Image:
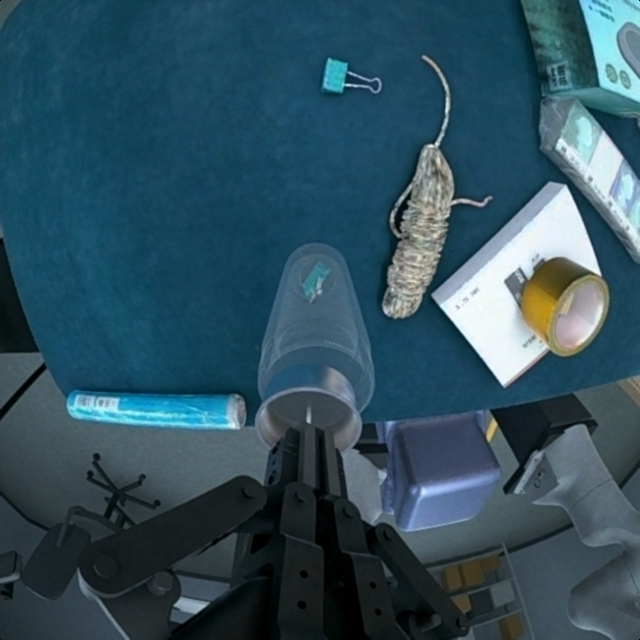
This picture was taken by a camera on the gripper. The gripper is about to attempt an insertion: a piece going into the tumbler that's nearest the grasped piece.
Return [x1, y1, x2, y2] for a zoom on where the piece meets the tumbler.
[230, 300, 470, 540]
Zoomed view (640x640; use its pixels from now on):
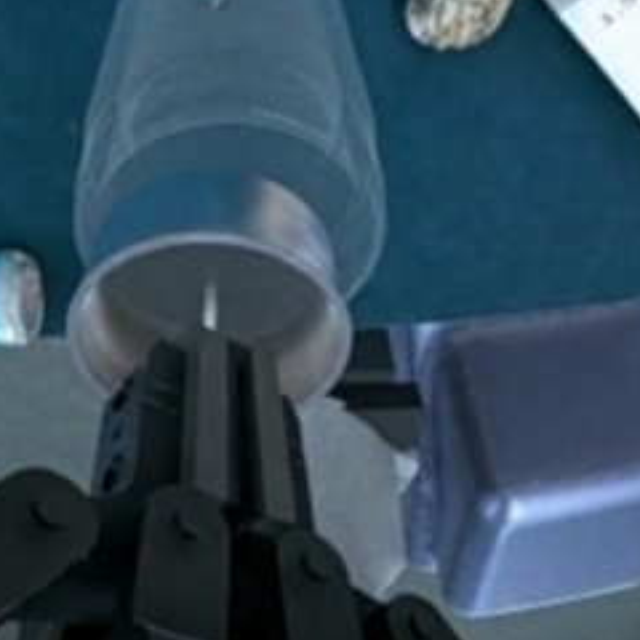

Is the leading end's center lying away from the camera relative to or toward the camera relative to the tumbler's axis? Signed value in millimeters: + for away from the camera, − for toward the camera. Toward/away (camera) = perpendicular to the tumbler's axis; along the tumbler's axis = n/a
5.1

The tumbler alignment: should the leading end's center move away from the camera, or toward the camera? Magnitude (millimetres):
Toward, 5.1 mm

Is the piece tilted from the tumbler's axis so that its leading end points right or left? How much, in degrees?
Right, 1 deg

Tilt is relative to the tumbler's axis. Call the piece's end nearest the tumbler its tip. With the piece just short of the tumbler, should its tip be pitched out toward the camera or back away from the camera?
Out toward the camera

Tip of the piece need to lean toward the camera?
Yes

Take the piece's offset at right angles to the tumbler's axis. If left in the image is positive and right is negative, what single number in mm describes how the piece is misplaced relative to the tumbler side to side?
+3.5 mm

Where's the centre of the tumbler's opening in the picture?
(230, 240)

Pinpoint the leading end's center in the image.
(211, 269)

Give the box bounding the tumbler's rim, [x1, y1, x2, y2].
[93, 125, 367, 333]

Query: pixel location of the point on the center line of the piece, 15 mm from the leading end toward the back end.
(209, 320)

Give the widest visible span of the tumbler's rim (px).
275 px

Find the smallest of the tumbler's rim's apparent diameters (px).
207 px

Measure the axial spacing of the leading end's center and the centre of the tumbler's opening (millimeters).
2.8 mm

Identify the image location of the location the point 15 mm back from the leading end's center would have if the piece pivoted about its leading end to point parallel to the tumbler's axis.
(210, 323)
